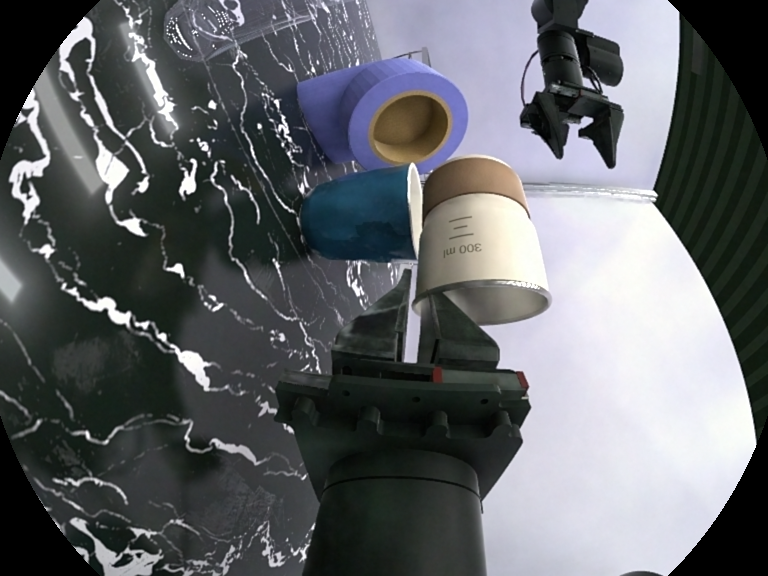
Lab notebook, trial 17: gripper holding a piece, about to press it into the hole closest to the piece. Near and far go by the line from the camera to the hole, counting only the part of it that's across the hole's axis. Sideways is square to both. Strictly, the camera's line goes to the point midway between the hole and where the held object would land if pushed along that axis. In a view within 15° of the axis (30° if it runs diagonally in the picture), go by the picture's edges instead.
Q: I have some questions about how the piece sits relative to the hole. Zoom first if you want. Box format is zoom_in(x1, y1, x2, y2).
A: zoom_in(280, 30, 650, 400)
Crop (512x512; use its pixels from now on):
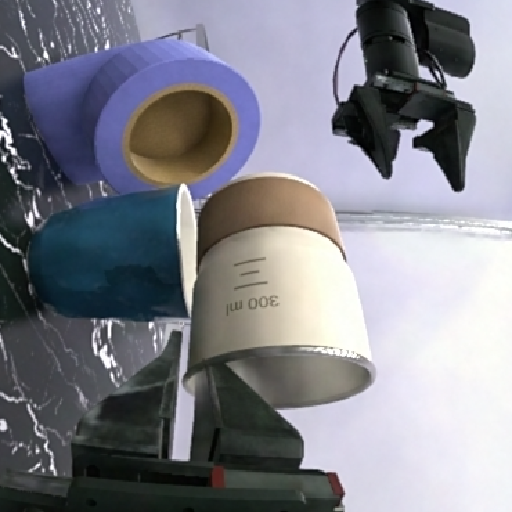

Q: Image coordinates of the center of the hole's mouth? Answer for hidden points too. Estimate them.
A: (182, 138)

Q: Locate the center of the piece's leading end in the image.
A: (265, 217)

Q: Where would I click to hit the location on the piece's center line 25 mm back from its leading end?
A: (270, 258)

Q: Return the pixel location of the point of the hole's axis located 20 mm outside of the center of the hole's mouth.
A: (194, 154)

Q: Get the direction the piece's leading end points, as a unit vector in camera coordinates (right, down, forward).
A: [0.07, -0.94, 0.34]

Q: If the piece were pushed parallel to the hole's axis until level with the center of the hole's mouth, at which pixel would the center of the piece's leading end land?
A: (196, 132)

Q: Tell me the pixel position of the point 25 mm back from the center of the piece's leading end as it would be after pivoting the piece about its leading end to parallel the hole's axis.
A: (290, 253)

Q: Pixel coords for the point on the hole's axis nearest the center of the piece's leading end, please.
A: (247, 226)

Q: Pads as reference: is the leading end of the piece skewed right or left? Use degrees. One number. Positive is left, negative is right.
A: 1

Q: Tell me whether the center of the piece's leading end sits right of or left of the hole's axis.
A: right

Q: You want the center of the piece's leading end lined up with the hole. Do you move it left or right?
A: left

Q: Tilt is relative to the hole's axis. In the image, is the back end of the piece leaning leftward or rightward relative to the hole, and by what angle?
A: Leftward, 22°

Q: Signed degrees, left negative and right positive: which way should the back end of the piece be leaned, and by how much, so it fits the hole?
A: +22°
